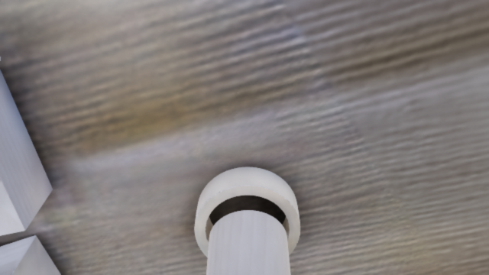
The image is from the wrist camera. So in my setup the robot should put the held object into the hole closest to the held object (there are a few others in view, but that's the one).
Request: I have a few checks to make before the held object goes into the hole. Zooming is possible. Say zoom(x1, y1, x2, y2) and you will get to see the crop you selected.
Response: zoom(170, 135, 310, 275)
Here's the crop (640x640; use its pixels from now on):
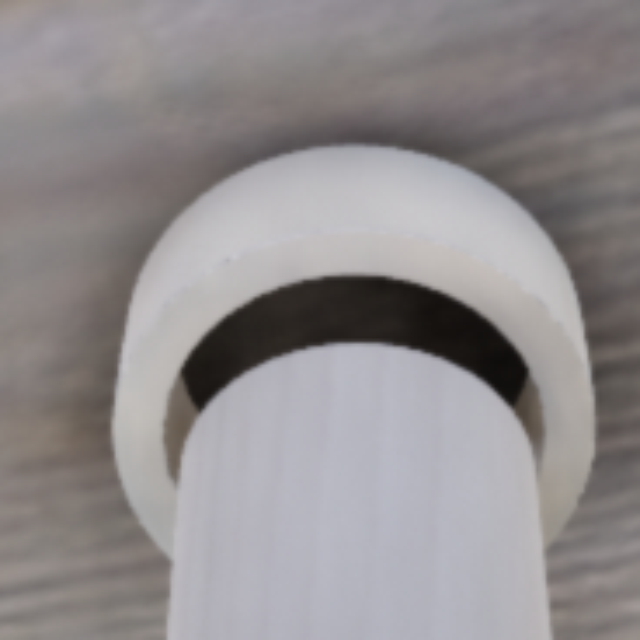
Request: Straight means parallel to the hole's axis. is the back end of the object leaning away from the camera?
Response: yes
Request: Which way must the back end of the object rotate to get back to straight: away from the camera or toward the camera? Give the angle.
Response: Toward the camera, 7°
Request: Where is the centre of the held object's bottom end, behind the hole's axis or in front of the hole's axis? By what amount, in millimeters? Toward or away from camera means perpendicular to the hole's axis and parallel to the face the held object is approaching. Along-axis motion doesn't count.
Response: behind, 2.2 mm
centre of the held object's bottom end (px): (357,479)
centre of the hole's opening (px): (353,438)
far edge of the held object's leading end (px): (356,606)
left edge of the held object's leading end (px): (180,479)
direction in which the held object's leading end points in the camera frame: [0.00, -0.54, 0.84]
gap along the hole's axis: 2.9 mm
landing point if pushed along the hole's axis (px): (357,459)
